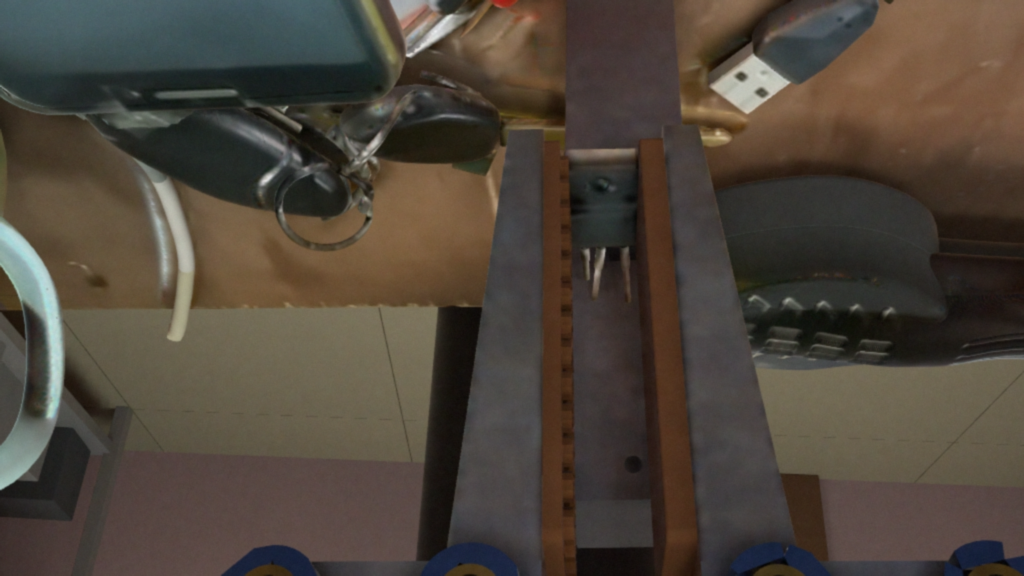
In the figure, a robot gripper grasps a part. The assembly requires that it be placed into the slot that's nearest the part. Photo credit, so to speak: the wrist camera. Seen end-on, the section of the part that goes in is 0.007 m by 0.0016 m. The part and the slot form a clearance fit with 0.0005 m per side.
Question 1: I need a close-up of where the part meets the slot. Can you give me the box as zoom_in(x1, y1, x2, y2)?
zoom_in(480, 110, 740, 370)
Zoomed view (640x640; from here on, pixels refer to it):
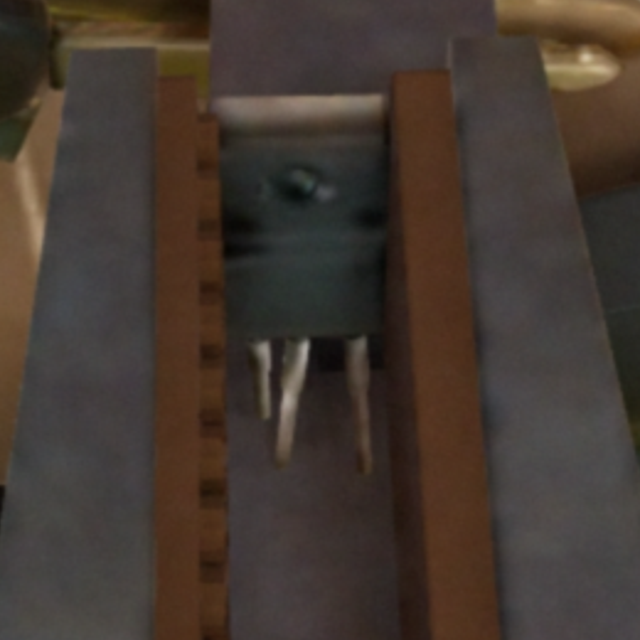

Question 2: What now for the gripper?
Tilt the part's rear end 4 deg toward the viewer, pivoting on its leading end. Move the part 4 mm to the right and 9 mm away from the viewer. Then slide it straight in.

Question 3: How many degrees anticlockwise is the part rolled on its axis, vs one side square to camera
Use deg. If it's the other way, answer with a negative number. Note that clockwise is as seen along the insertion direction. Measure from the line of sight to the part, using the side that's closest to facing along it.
-6

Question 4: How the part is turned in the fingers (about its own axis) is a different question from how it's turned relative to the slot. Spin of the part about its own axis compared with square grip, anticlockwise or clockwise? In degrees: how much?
3 deg clockwise
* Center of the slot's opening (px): x=363, y=354
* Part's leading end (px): x=323, y=469
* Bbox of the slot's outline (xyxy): [301, 334, 425, 372]
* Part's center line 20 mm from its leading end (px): x=298, y=265
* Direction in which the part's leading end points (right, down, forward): [0.15, 0.58, 0.80]
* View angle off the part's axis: 35 deg
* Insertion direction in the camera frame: [0.17, 0.51, 0.84]
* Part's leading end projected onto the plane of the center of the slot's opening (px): x=326, y=484
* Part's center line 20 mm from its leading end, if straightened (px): x=291, y=287
